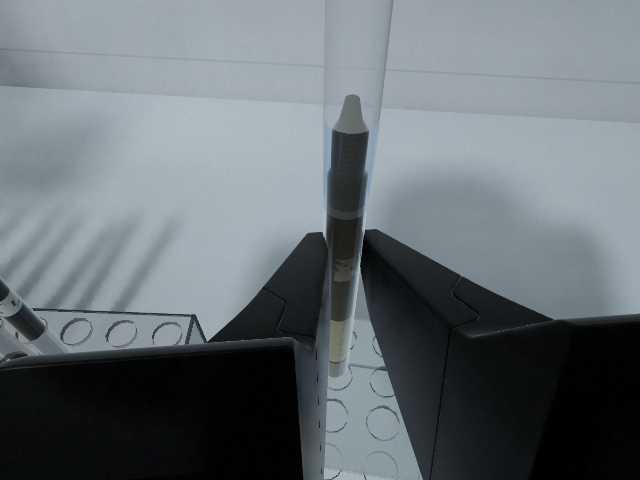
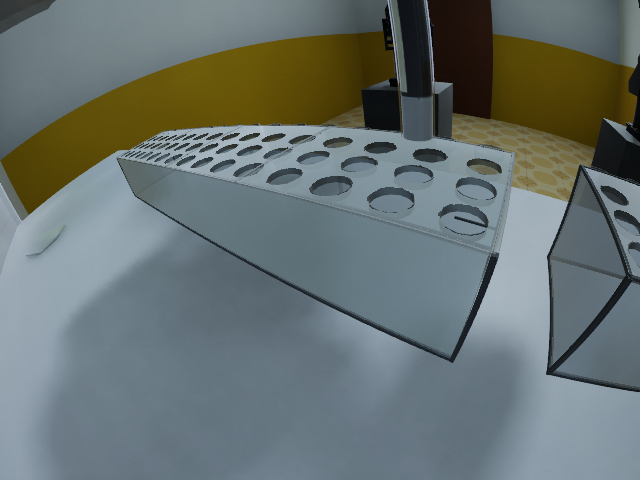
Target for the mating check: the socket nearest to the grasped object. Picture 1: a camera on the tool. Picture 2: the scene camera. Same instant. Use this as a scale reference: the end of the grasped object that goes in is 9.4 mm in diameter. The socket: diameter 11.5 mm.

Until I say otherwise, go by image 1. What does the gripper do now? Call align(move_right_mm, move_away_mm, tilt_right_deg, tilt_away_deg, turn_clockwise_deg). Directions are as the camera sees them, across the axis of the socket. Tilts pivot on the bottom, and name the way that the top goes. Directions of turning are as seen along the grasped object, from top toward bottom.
align(0.8, 1.6, -1, 0, 0)
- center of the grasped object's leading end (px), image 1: (334, 366)
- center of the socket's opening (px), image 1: (336, 374)
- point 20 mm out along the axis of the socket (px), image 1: (337, 351)
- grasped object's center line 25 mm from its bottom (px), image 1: (337, 334)
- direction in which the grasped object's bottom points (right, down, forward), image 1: [0.00, 0.63, 0.78]
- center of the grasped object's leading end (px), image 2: (418, 136)
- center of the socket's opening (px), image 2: (413, 174)
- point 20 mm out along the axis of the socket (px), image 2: (413, 106)
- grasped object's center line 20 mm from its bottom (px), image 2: (414, 64)
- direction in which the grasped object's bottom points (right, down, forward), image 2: [0.17, 0.76, 0.63]
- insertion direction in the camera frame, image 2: [0.15, 0.76, 0.63]
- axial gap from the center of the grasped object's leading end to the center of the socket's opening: 11.2 mm
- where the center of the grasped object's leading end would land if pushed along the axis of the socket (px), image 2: (417, 172)
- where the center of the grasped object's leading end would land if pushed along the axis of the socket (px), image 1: (334, 378)

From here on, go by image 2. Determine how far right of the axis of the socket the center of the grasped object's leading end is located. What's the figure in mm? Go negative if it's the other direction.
+1.1

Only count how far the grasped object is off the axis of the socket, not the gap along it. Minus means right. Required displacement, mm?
1.1 mm
